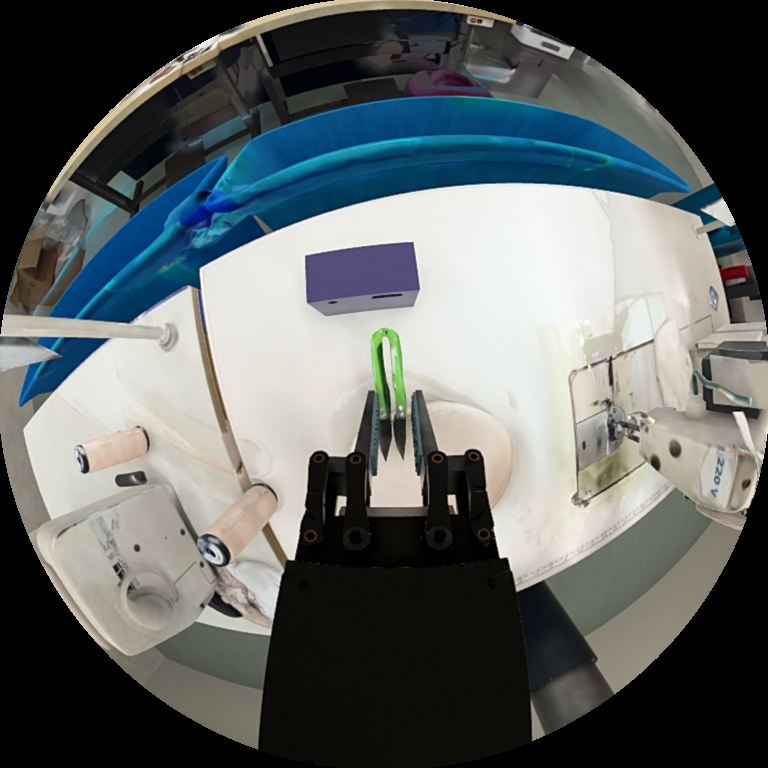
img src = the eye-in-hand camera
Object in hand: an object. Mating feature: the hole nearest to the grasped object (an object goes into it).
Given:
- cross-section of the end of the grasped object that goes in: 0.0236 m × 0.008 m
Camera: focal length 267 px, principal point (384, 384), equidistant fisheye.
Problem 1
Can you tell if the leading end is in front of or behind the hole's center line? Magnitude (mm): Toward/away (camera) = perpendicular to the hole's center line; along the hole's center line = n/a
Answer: Hard to tell from this view: somewhere between 9.0 mm in front and 4.0 mm behind. A closer look or another angle would help.
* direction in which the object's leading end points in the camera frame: [-0.10, -0.99, -0.07]
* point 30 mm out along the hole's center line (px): (390, 333)
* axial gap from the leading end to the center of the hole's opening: 25.6 mm
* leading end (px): (383, 328)
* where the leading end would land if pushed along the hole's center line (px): (380, 295)
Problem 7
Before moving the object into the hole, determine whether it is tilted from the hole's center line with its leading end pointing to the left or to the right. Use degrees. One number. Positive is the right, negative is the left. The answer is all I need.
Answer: -0.3
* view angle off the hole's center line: 75.2°
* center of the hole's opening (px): (387, 296)
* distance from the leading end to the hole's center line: 5.6 mm
